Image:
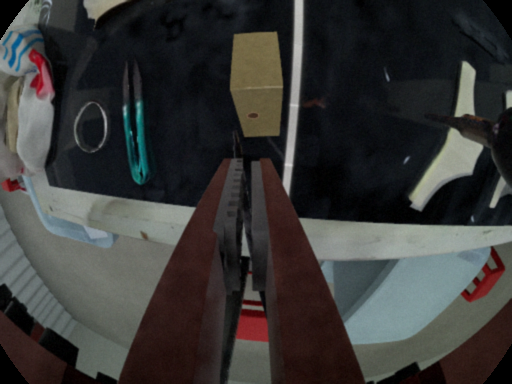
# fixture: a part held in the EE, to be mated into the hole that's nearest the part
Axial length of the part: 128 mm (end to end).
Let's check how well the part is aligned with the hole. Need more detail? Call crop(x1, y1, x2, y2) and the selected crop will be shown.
crop(190, 100, 290, 200)
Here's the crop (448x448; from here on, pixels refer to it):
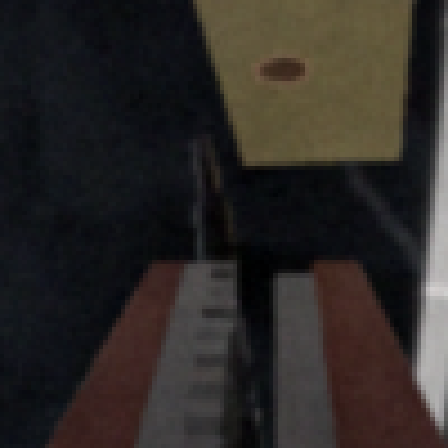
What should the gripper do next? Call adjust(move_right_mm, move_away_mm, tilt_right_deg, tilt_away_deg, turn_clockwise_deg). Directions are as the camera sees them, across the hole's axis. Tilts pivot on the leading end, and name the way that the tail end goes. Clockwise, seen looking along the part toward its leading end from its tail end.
adjust(8.7, -6.5, -9, 19, 0)
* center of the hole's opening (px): (282, 69)
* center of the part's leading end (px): (201, 141)
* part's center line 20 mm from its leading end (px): (225, 286)
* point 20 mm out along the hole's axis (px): (284, 246)
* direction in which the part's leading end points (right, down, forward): [-0.18, -0.87, 0.46]
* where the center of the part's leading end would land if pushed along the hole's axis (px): (202, 98)
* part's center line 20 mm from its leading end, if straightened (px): (197, 317)
